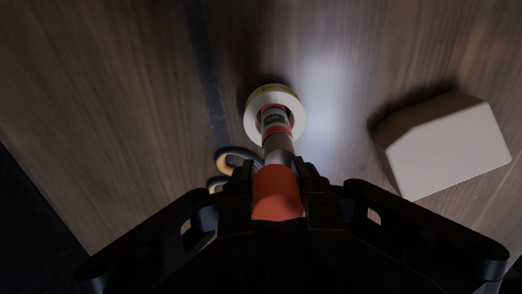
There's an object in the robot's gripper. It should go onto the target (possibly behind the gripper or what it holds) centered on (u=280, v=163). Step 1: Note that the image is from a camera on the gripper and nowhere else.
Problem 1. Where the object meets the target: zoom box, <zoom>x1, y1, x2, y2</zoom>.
<zoom>210, 130, 330, 250</zoom>
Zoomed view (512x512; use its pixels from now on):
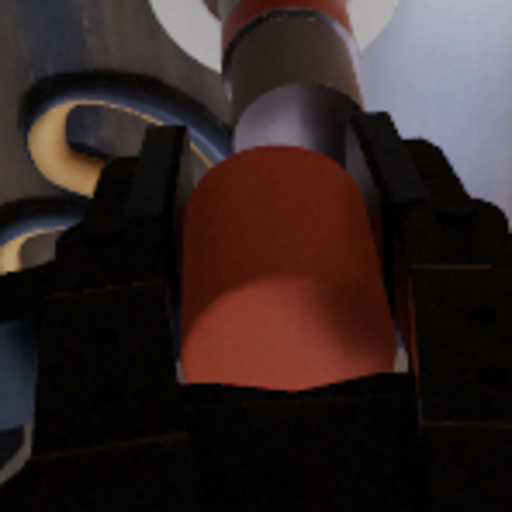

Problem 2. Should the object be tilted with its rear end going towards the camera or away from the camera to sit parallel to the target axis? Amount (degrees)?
4° away

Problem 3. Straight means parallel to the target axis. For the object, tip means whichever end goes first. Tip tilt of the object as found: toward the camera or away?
As found, the tip is tilted 4° away from the camera.

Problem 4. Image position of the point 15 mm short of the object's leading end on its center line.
(281, 288)

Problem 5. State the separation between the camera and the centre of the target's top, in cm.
16.4 cm

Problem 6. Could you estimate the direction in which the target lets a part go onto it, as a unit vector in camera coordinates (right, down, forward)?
[-0.01, -0.51, 0.86]

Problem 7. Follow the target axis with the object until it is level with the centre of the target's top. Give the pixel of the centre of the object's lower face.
(266, 129)

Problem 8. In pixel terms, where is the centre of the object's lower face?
(275, 222)

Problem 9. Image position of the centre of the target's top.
(301, 141)

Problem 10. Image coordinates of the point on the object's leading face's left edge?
(185, 233)

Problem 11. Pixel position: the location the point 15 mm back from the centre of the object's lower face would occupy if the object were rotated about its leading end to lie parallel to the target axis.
(282, 294)

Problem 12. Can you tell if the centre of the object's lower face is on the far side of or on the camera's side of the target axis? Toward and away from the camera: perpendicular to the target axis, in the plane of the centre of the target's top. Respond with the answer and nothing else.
Camera's side

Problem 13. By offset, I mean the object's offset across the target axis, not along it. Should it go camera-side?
No.

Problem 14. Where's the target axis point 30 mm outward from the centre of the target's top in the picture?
(319, 260)

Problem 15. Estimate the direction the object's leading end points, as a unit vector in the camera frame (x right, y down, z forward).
[0.00, -0.44, 0.90]

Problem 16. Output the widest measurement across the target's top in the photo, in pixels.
140

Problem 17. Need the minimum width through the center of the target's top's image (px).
114
